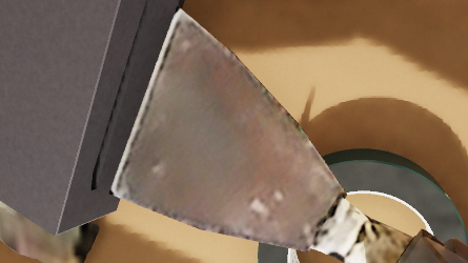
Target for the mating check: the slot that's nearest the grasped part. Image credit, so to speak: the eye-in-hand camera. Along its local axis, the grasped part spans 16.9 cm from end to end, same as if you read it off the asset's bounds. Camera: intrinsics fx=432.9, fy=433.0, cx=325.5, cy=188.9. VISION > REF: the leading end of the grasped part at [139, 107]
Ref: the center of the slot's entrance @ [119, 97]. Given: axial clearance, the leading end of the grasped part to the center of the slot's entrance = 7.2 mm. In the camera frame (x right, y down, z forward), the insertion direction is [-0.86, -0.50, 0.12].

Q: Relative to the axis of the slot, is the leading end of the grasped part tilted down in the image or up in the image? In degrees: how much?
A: 0 deg
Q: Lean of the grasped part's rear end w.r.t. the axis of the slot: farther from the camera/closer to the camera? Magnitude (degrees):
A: 5 deg farther
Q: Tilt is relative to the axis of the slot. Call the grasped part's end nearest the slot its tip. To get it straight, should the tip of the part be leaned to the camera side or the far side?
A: Lean it 5° to the far side.
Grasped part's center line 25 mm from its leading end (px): [200, 142]
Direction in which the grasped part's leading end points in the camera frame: [-0.86, -0.51, 0.03]
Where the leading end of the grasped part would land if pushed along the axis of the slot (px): [123, 97]
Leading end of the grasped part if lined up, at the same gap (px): [135, 107]
